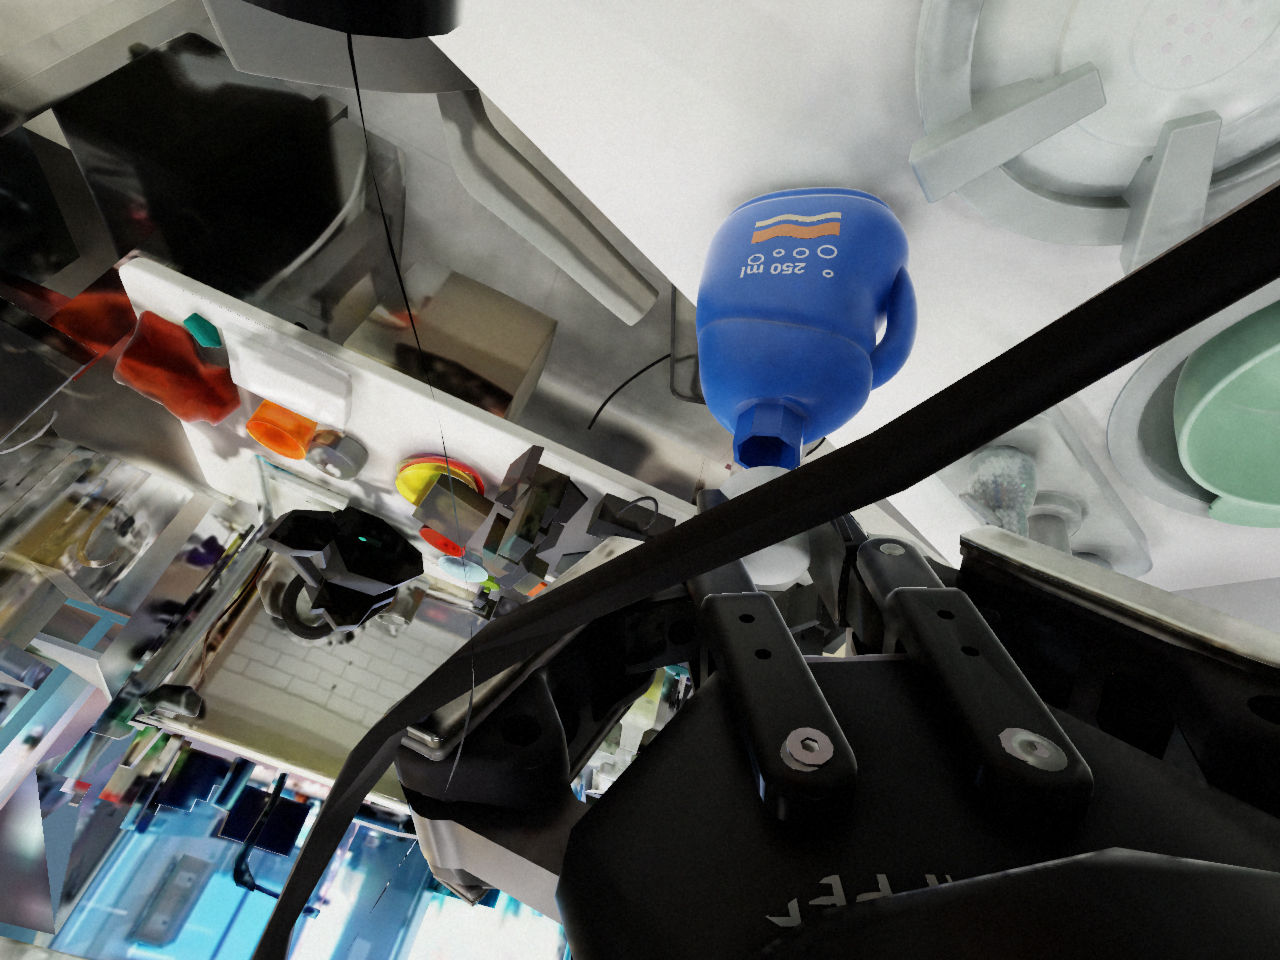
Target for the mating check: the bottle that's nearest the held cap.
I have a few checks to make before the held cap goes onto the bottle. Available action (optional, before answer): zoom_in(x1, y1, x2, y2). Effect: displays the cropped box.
zoom_in(670, 400, 910, 640)
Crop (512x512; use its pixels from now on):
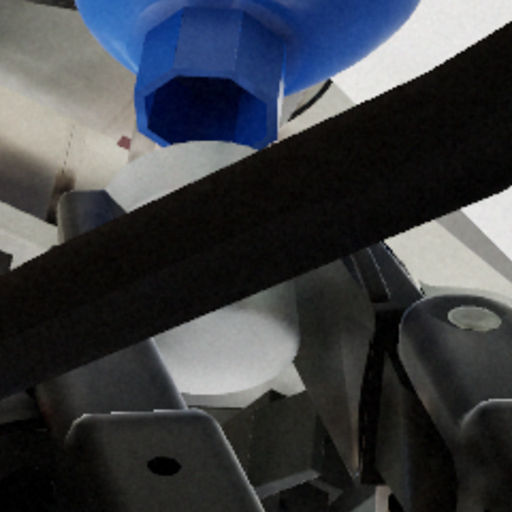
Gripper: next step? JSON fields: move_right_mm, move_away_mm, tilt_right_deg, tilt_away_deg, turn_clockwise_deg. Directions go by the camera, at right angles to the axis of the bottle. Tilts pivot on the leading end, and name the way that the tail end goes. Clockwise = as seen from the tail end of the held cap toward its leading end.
{"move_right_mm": -0.6, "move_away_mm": -4.1, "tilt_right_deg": -14, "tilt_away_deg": 4, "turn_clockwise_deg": 0}
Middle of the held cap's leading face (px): (195, 202)
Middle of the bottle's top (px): (205, 117)
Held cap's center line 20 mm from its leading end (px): (217, 331)
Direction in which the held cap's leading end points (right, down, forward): [0.00, -0.76, 0.65]
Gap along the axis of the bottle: 11 mm
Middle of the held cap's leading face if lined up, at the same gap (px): (194, 183)
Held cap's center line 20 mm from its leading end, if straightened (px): (174, 333)
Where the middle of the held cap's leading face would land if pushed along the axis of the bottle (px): (206, 137)
